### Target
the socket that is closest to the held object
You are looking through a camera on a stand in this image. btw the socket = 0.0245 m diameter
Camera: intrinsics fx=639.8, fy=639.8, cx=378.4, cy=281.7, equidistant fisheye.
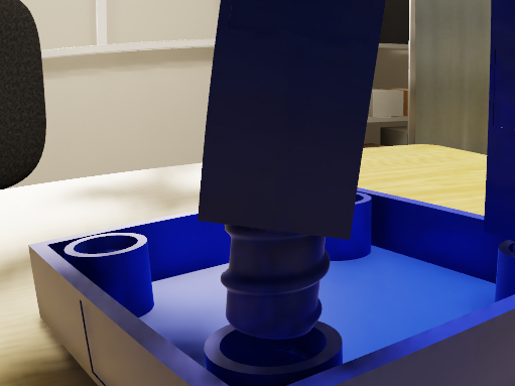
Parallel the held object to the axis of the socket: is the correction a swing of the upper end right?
No

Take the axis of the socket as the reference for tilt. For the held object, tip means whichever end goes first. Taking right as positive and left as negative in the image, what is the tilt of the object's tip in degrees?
-8°

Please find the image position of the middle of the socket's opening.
(273, 342)

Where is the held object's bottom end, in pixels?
(270, 321)

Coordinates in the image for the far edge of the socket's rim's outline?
(271, 321)

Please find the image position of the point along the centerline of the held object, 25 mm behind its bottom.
(281, 212)

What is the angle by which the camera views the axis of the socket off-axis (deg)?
65

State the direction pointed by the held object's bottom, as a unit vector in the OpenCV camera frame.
[-0.15, 0.93, 0.33]

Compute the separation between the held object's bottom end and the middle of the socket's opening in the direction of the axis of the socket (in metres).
0.0054

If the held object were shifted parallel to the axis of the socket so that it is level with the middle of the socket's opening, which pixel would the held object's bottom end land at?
(271, 343)
